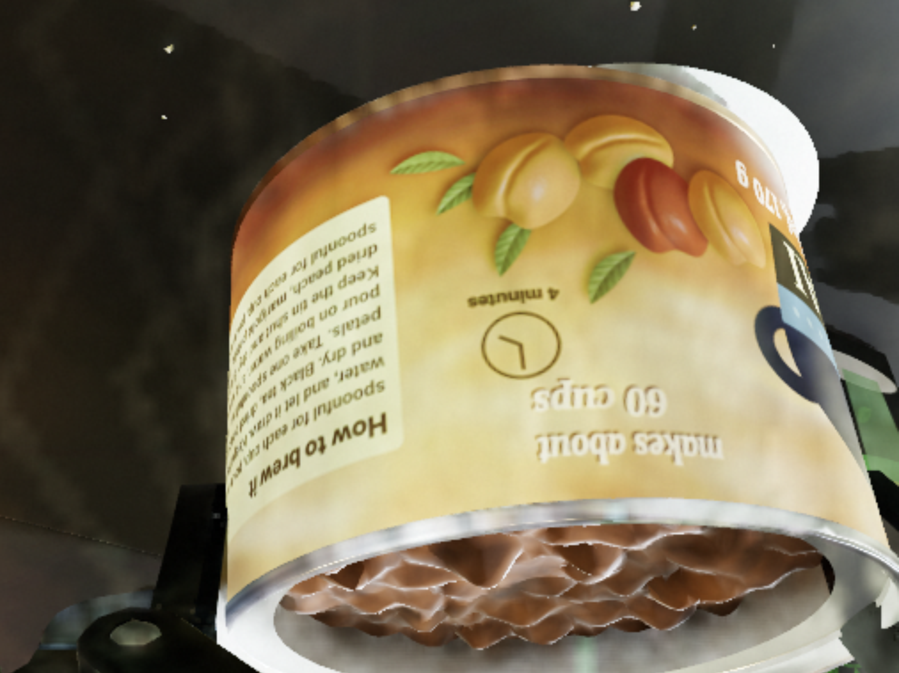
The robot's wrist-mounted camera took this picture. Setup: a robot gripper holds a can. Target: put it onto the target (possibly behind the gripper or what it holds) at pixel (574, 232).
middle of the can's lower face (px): (501, 262)
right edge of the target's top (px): (819, 191)
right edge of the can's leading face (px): (785, 217)
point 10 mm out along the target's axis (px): (583, 286)
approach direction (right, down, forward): [-0.03, -0.86, 0.51]
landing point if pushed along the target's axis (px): (500, 249)

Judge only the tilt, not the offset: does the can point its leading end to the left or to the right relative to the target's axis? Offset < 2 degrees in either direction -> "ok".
ok

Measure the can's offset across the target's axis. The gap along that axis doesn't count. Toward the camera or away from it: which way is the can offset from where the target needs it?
Away

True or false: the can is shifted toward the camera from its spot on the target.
False
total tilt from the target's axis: 1 degree
